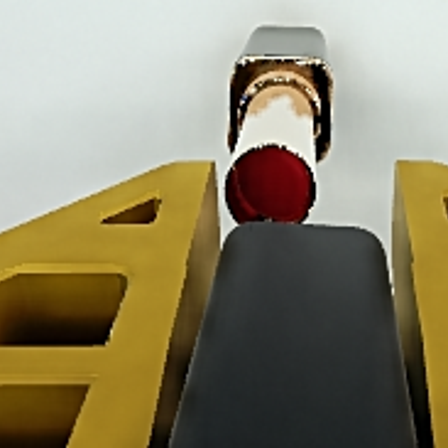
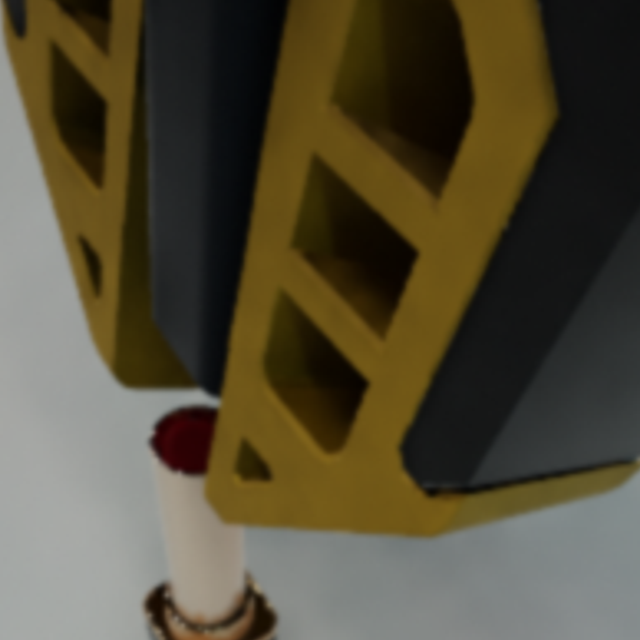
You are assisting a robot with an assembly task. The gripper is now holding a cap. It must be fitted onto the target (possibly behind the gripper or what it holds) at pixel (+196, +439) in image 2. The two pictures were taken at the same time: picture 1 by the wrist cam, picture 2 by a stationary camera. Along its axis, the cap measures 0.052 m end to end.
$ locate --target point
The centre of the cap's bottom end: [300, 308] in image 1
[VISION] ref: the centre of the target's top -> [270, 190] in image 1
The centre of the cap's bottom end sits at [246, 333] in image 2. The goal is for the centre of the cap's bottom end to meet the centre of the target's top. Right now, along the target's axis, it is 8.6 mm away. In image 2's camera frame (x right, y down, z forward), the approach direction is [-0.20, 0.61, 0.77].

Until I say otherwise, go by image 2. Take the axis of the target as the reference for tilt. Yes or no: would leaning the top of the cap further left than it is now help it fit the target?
yes
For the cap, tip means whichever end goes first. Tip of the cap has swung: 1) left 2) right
1
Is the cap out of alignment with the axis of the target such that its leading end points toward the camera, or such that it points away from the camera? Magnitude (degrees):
1° toward
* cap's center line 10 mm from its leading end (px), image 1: [297, 372]
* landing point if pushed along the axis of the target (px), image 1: [301, 270]
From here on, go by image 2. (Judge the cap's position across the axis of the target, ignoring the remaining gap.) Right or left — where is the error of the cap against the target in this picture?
Right
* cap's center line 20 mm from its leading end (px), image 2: [263, 154]
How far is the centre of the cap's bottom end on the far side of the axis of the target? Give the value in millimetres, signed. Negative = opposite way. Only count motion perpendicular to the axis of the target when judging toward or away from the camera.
+6
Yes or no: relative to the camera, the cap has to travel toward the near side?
Yes
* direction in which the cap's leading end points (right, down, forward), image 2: [-0.26, 0.62, 0.74]
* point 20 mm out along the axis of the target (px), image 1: [260, 267]
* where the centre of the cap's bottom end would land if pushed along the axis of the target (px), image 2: [246, 389]
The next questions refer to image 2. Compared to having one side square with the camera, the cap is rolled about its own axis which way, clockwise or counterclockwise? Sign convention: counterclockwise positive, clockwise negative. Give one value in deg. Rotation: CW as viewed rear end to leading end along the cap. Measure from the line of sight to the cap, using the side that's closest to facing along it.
+32
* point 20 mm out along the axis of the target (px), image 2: [184, 289]
